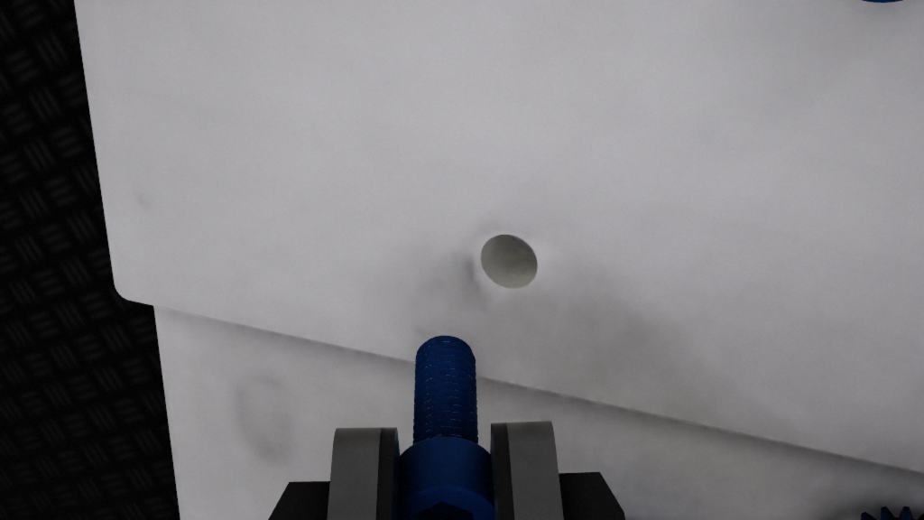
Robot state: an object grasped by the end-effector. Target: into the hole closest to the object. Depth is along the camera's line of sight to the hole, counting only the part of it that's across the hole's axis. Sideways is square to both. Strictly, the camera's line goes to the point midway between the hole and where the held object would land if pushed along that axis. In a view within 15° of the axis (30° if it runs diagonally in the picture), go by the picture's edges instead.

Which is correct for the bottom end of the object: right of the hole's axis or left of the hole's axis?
Right
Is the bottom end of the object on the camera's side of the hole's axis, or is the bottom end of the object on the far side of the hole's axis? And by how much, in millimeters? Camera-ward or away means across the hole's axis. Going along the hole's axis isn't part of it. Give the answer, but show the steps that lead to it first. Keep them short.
Leading end at (445, 358), hole at (508, 262)
Gap along the axis ≈ 27.2 mm
Pushed straight in, it lands at (509, 272)
Its miss has a component of 7.3 px away from the camera
Scale that way ≈ 5.55 px/mm
Offset = 7.3 / 5.55 = 1.3 mm
Answer: 1.3 mm to the far side
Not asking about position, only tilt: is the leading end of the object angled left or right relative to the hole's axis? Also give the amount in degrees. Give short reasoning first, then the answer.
Leading end at (445, 358)
20 mm back along its center line: (445, 472)
If it were straight, that would be at (383, 441)
The difference has a component of 68.5 px right
At about 8.52 px/mm, that's 68.5 / 8.52 = 8.0 mm
Its tail end leans asin(8.0 / 20) = 24° that way, so its leading end points left
Answer: 24° left
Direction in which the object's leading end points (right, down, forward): [-0.01, -0.60, 0.80]
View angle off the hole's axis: 31°
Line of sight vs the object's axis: 42°
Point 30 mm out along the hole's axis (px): (436, 357)
